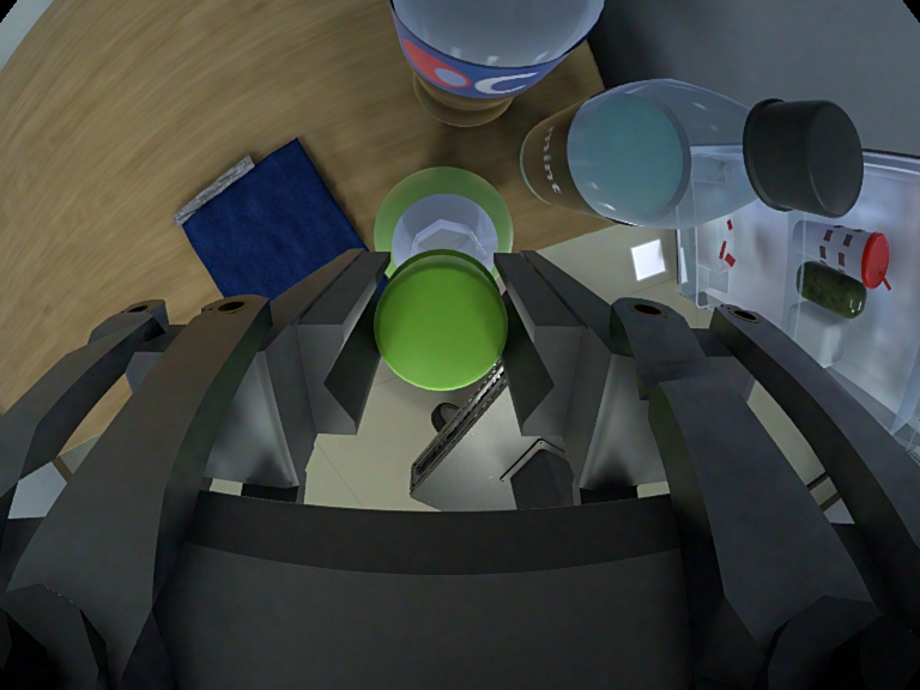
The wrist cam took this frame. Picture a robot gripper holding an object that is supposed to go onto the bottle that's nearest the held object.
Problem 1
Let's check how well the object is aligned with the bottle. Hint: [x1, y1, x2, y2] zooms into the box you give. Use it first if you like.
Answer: [330, 190, 570, 430]
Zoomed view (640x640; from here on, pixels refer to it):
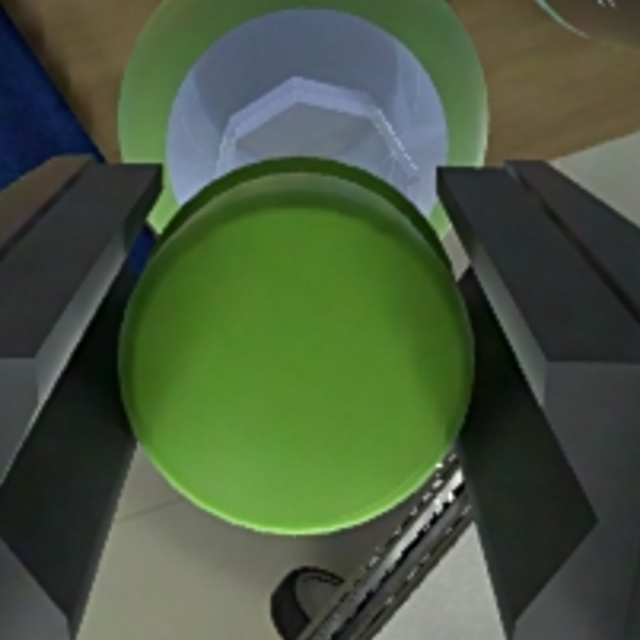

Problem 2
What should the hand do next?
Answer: Tilt the object's back end 7° down in the image, pivoting on its leading end. Shift the object 2.3 mm right and 7.2 mm up in the image. Then push it straight on.
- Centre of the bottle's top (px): (314, 197)
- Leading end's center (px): (298, 316)
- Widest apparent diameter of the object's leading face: 318 px
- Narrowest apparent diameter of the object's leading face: 309 px
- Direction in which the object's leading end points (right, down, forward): [-0.03, -0.29, 0.96]
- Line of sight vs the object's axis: 12°

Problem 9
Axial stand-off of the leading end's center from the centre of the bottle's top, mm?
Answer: Unclear from nearly end-on: roughly 15 to 29 mm. A side view would settle it.
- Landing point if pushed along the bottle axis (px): (296, 254)
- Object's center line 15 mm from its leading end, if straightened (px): (301, 370)
